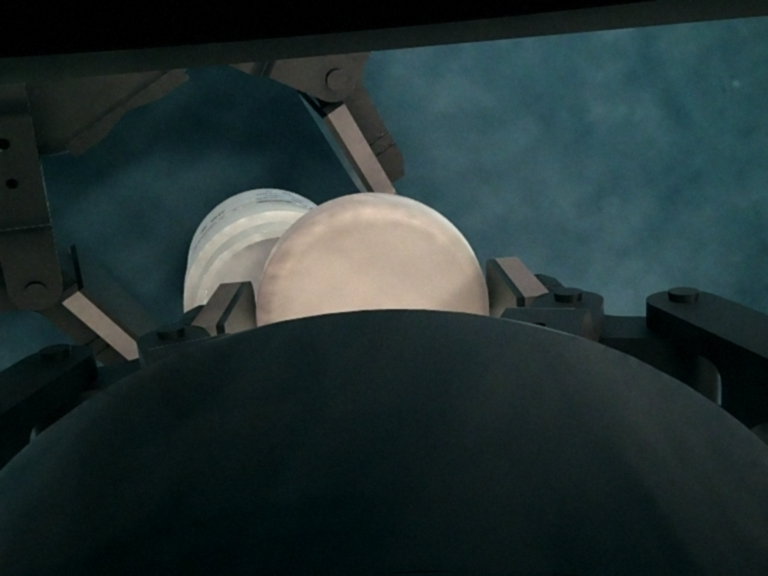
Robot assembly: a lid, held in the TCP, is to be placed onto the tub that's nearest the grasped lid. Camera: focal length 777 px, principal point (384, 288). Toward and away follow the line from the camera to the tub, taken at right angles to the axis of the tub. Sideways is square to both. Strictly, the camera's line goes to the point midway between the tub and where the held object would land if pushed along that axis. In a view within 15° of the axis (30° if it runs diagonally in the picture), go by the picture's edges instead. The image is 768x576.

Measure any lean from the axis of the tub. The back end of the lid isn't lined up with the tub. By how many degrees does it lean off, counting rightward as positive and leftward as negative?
-10°
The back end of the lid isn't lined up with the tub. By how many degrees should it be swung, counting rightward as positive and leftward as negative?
+10°
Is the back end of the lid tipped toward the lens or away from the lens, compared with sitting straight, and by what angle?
Toward the lens, 4°
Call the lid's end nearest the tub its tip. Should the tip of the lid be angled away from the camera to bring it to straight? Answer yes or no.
no
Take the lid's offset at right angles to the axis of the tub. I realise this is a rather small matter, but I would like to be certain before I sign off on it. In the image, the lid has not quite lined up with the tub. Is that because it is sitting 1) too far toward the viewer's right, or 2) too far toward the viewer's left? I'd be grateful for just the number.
1
